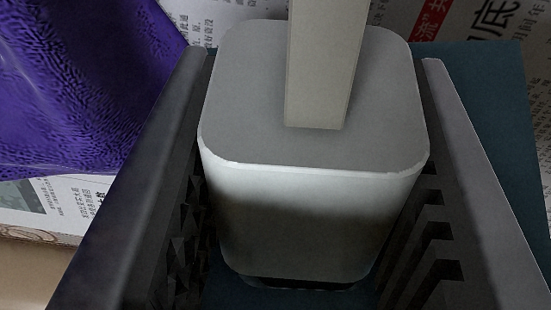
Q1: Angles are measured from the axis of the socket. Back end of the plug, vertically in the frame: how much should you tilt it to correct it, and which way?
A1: 20°, down

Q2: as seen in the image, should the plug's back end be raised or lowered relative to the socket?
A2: it should be lowered.

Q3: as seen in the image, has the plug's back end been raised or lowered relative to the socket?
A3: it's been raised.

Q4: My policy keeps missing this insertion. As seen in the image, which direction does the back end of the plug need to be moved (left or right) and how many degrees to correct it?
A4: Left, 7 degrees

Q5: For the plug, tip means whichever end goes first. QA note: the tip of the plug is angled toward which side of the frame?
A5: Left
